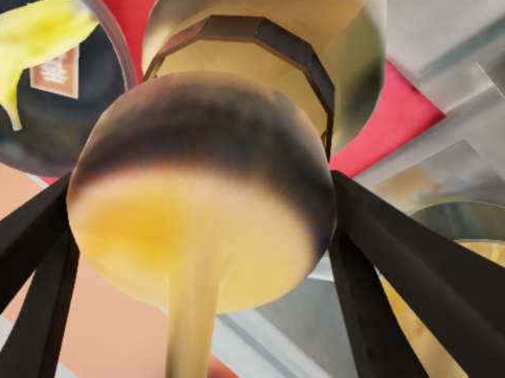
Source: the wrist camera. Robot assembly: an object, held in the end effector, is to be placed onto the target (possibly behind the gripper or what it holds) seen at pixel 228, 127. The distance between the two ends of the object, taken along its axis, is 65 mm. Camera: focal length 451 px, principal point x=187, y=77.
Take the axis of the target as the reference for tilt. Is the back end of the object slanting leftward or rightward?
It slants rightward.

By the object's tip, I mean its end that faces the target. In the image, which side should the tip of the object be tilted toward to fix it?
Right

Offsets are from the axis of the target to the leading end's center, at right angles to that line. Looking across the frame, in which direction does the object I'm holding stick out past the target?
To the left.

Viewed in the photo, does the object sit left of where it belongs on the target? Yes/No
Yes

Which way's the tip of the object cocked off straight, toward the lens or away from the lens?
Away

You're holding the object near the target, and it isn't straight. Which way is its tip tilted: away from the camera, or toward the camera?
away

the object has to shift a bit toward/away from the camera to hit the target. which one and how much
toward, 7.6 mm

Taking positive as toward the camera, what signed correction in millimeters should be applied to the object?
+7.6 mm
